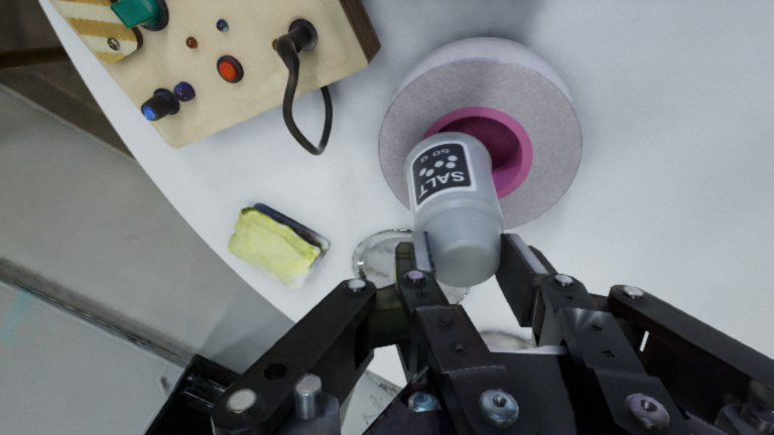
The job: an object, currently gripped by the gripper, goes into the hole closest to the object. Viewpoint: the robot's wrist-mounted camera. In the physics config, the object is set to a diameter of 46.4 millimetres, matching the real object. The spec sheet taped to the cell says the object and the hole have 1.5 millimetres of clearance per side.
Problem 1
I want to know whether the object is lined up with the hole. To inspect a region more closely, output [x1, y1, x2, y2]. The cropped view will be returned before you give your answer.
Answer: [350, 60, 610, 320]
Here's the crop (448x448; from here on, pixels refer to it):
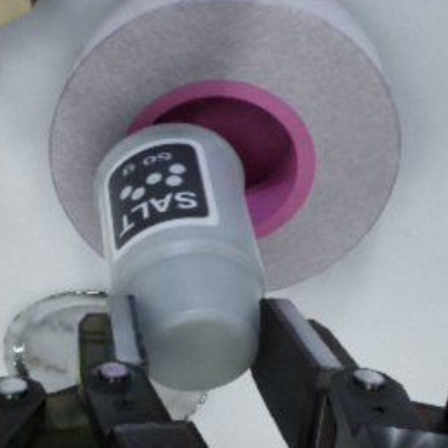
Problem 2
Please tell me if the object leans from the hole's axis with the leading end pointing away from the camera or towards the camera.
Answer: Towards
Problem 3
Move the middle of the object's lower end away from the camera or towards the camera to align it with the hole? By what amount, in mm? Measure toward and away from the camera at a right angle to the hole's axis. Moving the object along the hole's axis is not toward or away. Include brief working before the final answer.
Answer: Leading end at (167, 186), hole at (213, 170)
Gap along the axis ≈ 5.3 mm
Pushed straight in, it lands at (169, 177)
Its miss has a component of 11.7 px away from the camera
Scale that way ≈ 2.77 px/mm
Offset = 11.7 / 2.77 = 4.2 mm
=> Towards, 4.2 mm
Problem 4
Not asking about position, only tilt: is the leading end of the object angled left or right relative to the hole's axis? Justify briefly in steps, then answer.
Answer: Leading end at (167, 186)
50 mm back along its center line: (187, 296)
If it were straight, that would be at (148, 290)
The difference has a component of 39.2 px right
At about 3.95 px/mm, that's 39.2 / 3.95 = 9.9 mm
Its back end leans asin(9.9 / 50) = 11° that way, so its leading end points left
=> Left
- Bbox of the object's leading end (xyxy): [93, 120, 242, 243]
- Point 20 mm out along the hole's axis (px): (210, 206)
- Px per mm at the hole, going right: 3.3
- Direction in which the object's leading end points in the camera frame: [0.01, -0.66, 0.75]
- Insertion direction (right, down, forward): [0.21, -0.62, 0.75]
